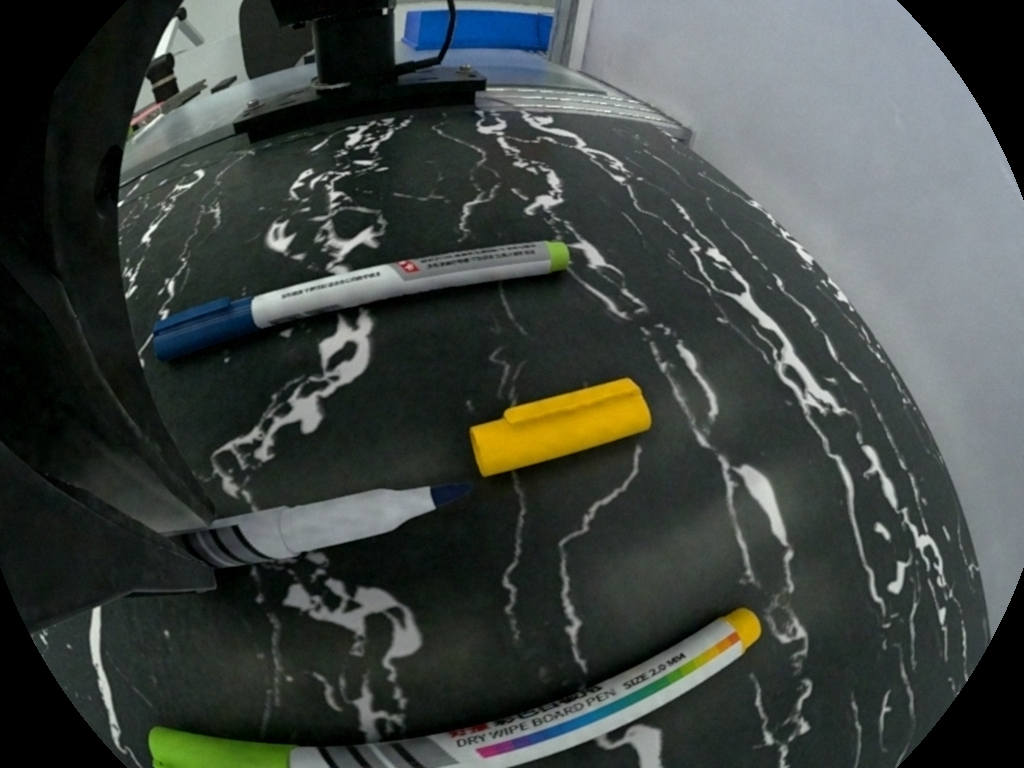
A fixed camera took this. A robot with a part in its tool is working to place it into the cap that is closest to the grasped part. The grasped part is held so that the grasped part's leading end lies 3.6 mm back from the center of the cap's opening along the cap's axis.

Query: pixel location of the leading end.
(472, 486)
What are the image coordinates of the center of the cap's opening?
(476, 452)
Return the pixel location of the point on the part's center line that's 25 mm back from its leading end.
(344, 519)
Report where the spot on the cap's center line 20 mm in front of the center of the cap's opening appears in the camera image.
(385, 474)
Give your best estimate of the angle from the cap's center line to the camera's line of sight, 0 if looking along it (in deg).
84
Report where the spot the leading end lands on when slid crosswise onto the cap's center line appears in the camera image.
(460, 456)
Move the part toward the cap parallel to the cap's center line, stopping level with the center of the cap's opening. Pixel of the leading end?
(491, 481)
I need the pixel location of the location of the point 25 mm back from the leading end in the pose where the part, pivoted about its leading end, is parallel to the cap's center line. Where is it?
(340, 517)
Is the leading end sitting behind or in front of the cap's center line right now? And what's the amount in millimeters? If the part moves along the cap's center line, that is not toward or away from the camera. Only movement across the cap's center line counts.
12 mm in front
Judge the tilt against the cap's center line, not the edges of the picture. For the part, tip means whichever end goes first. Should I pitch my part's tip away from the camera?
Yes.
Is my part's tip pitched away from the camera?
No.
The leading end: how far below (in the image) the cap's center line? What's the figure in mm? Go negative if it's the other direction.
6
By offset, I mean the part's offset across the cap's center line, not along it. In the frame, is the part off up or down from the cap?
down
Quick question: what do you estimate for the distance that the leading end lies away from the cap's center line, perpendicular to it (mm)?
13
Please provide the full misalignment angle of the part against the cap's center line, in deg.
5
